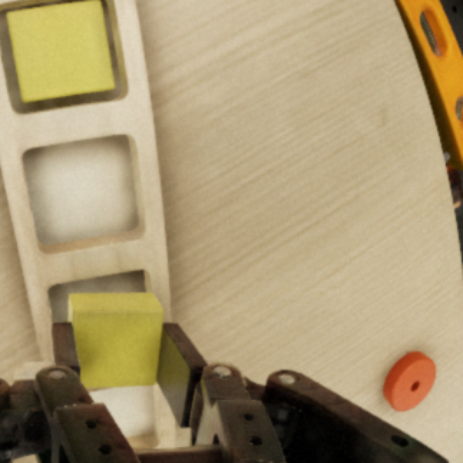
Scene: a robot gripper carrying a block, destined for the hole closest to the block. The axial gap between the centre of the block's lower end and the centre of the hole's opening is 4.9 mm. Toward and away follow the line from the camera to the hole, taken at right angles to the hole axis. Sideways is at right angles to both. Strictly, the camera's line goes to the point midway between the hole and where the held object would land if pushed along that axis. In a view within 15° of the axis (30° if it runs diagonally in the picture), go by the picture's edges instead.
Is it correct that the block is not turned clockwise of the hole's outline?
No
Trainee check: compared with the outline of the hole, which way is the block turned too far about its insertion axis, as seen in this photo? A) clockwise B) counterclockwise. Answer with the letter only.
A
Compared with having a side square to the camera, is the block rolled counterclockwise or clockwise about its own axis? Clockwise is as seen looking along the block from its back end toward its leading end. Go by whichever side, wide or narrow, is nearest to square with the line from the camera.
clockwise
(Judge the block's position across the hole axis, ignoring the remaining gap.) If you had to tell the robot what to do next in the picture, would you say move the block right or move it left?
I'd say move it left.
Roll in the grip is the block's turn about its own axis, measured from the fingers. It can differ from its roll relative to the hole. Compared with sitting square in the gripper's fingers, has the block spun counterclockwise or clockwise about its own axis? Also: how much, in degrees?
counterclockwise, 1 degree
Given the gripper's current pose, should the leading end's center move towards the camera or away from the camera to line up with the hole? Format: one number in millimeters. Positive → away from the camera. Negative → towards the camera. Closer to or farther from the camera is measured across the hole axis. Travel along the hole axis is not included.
-1.0
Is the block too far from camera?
Yes
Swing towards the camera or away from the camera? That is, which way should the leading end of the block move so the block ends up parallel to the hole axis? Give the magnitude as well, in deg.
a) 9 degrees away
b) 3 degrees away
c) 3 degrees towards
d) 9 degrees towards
c
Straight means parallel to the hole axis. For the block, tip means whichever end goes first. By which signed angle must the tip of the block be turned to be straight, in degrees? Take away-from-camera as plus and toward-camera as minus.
-3°
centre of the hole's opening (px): (104, 323)
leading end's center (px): (109, 330)
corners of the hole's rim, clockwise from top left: (45, 286), (150, 268), (156, 356), (61, 373)
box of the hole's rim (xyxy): [45, 268, 156, 373]
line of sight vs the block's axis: 27 degrees
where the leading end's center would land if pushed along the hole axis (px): (107, 324)
